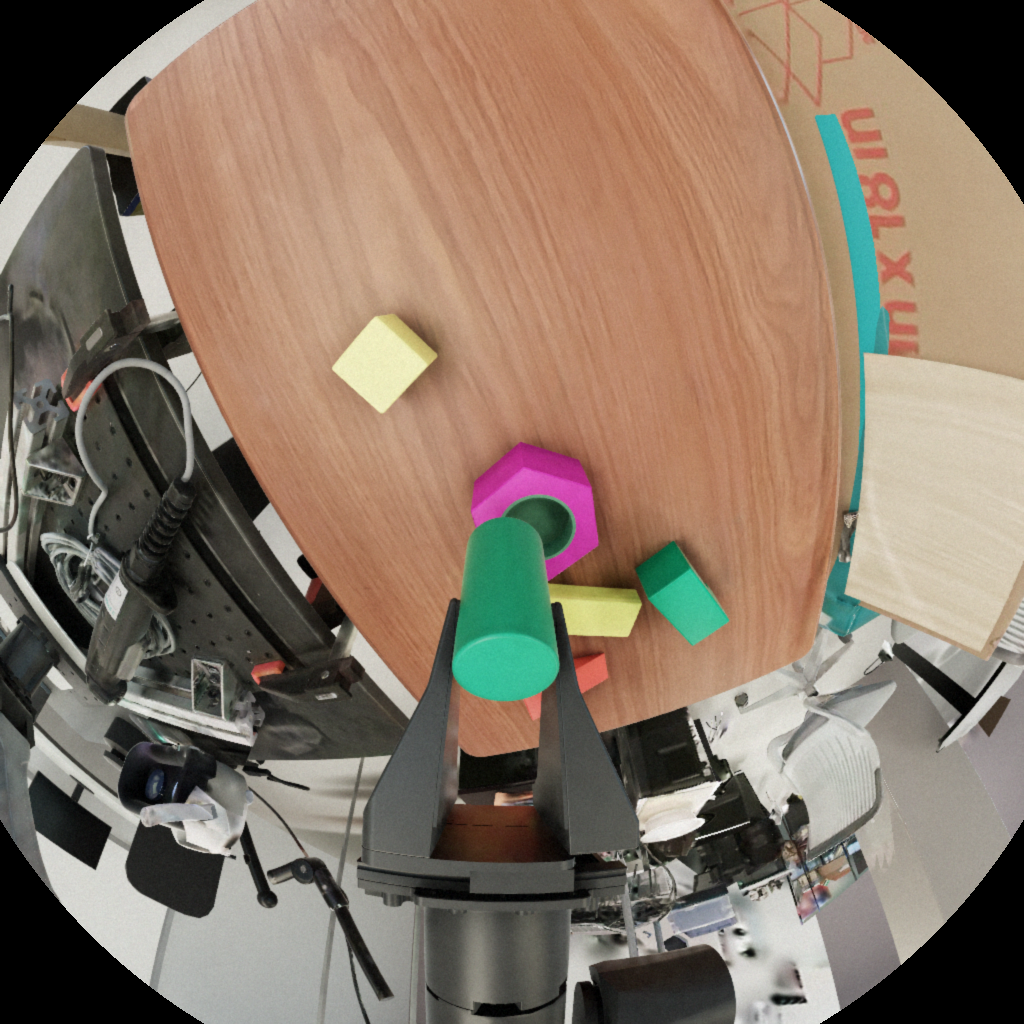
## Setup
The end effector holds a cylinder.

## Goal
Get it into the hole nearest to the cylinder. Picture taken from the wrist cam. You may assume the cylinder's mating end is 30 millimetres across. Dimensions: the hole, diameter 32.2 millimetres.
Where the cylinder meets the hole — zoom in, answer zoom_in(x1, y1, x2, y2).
zoom_in(380, 460, 680, 760)
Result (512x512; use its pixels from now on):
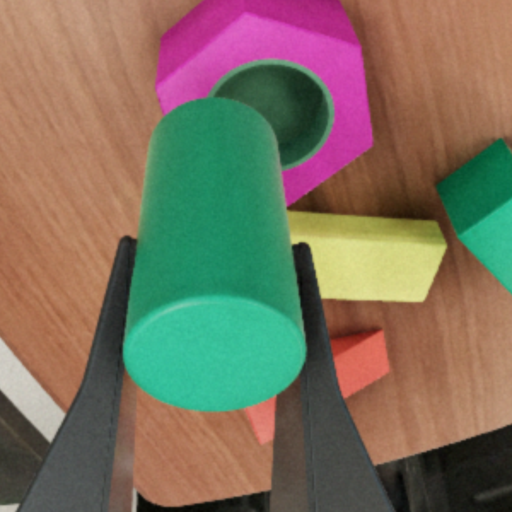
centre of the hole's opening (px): [268, 118]
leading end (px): [213, 152]
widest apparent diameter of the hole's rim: 122 px
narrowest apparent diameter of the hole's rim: 103 px
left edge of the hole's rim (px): [207, 124]
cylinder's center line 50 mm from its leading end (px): [215, 311]
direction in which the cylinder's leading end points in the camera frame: [-0.02, -0.47, 0.88]
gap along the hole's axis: 23.5 mm
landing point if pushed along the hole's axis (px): [212, 101]
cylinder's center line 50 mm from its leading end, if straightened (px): [216, 313]

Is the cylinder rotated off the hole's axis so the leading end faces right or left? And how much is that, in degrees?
0 deg

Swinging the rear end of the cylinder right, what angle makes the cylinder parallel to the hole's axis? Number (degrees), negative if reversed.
0

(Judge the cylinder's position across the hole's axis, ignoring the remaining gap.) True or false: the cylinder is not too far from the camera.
True

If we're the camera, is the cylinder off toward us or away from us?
toward us
